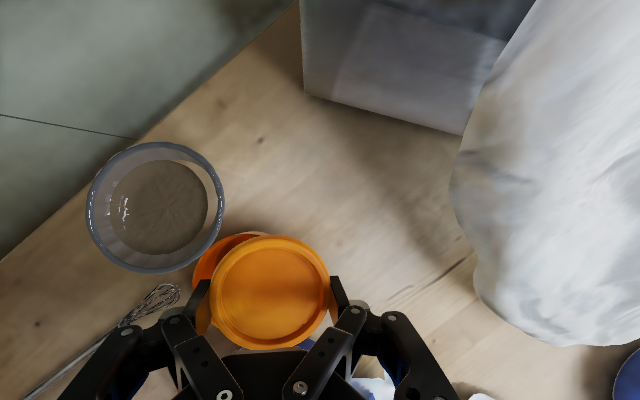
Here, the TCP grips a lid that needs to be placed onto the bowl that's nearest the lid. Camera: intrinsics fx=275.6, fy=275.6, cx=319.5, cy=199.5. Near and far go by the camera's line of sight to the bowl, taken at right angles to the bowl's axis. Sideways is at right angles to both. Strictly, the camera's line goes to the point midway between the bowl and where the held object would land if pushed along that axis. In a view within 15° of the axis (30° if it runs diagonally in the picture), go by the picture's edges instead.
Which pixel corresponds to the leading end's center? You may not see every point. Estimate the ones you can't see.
(272, 292)
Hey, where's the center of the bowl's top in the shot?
(247, 286)
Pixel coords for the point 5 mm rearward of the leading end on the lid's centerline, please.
(271, 295)
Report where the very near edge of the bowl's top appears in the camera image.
(267, 236)
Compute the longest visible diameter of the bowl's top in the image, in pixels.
110 px
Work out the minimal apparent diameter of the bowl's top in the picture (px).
101 px
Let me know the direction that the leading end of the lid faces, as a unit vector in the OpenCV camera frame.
[-0.14, -0.11, 0.98]
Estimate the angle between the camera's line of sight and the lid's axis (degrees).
24°
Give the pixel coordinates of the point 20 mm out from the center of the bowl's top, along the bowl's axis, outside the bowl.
(240, 299)
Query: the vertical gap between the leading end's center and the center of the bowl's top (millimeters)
9.9 mm
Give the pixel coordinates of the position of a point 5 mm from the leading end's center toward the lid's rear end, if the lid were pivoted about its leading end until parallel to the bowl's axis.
(270, 295)
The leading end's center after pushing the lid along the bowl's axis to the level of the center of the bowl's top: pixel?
(273, 285)
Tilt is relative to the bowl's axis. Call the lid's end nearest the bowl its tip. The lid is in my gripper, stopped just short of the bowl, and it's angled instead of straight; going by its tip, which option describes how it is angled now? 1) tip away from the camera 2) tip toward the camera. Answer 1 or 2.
1
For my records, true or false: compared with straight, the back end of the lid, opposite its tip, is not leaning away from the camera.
True
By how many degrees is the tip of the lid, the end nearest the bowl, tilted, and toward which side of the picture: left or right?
5° to the left
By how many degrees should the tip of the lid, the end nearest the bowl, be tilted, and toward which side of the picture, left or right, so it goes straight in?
5° to the right
